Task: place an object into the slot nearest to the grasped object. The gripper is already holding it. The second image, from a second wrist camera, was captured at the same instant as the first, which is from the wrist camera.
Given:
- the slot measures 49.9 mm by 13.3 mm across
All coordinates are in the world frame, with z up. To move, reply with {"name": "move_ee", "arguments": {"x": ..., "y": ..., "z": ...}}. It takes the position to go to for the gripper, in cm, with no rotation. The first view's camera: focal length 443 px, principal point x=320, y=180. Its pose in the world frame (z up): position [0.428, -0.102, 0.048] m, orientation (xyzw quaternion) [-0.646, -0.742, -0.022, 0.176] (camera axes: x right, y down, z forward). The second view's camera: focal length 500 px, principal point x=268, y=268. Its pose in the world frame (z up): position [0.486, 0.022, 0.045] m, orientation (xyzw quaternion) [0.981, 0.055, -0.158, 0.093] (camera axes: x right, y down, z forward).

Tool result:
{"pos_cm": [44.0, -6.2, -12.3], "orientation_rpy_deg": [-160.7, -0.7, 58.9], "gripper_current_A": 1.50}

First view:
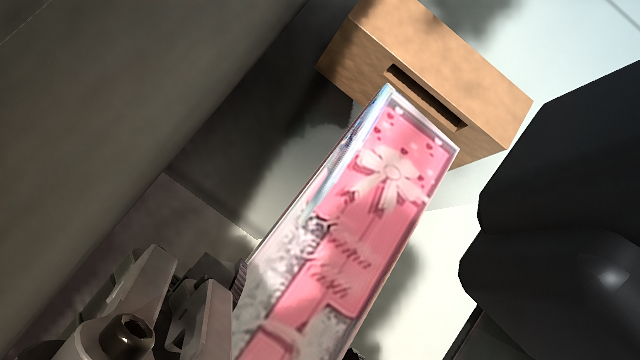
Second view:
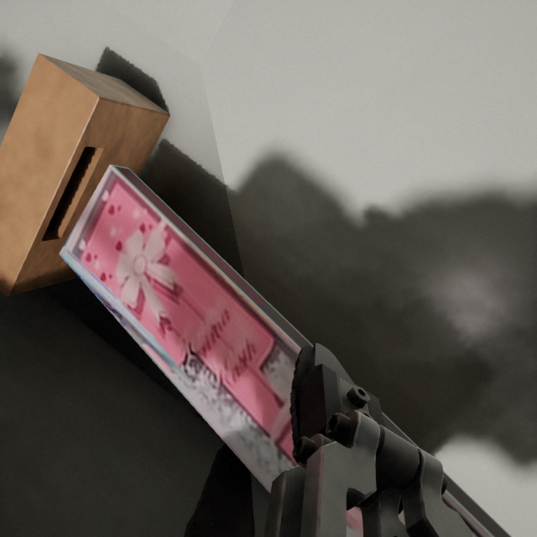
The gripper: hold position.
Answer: {"name": "move_ee", "arguments": {"x": 44.0, "y": -6.2, "z": -12.3}}
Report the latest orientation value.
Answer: [-160.7, -0.7, 58.9]
